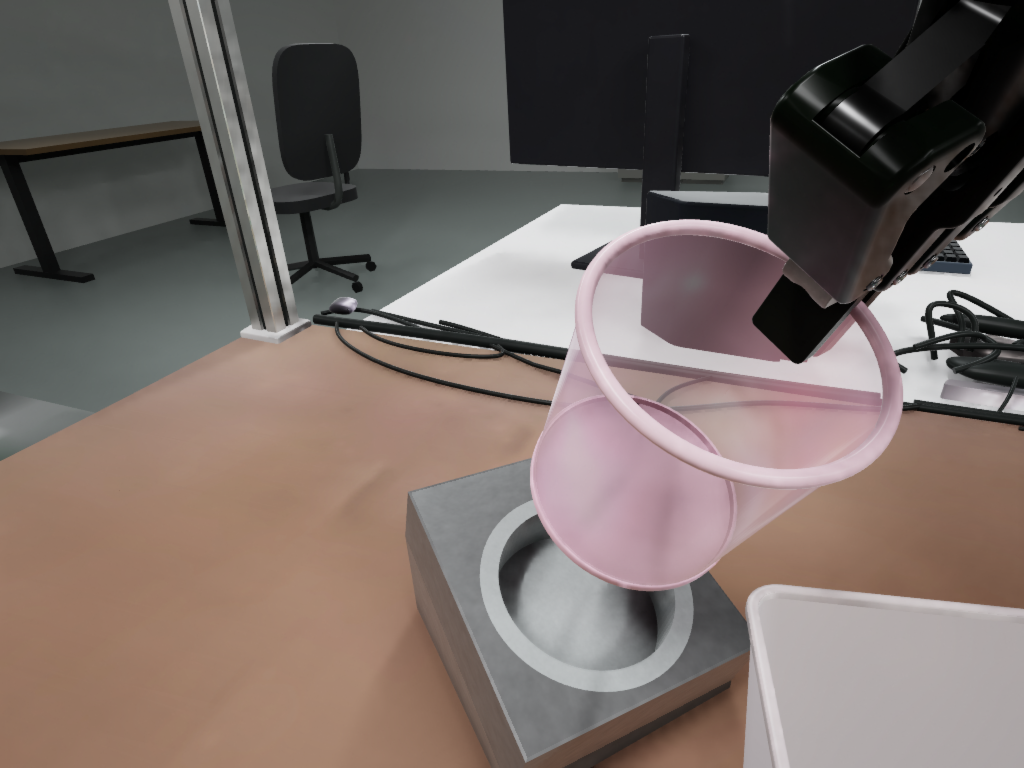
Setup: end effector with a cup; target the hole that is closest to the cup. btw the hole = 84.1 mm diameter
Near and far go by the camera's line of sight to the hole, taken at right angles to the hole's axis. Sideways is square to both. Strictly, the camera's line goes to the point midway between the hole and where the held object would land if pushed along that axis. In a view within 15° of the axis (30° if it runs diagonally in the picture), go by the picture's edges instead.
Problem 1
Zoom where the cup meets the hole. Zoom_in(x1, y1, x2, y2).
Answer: zoom_in(340, 100, 970, 730)
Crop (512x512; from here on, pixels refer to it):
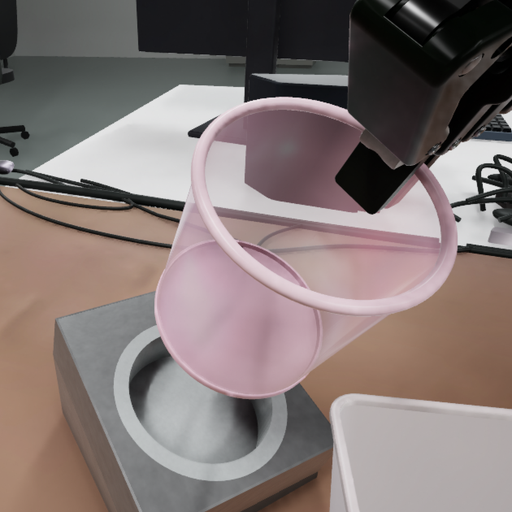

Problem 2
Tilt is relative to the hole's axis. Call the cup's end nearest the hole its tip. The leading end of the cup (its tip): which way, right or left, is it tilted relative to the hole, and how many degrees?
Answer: Left, 6°

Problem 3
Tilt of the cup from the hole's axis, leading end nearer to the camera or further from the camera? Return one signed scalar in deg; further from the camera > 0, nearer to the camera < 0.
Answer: 12

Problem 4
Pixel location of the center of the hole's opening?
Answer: x=200, y=390

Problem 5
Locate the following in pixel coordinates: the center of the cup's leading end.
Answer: x=237, y=313

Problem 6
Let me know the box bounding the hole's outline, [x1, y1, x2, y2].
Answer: [128, 331, 272, 463]

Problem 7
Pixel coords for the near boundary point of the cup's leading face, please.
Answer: x=204, y=386

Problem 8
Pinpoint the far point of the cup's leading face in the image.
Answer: x=265, y=253

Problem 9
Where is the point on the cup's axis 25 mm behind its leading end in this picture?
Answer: x=254, y=289

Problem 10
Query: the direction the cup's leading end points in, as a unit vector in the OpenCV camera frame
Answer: [-0.15, 0.56, 0.82]

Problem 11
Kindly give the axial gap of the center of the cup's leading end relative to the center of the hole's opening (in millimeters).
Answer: 71

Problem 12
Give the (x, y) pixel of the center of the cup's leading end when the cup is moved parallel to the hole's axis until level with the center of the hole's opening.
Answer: x=204, y=391

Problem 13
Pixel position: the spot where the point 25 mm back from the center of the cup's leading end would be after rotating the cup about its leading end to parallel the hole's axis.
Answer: x=252, y=279

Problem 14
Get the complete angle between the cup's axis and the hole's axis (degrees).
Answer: 14
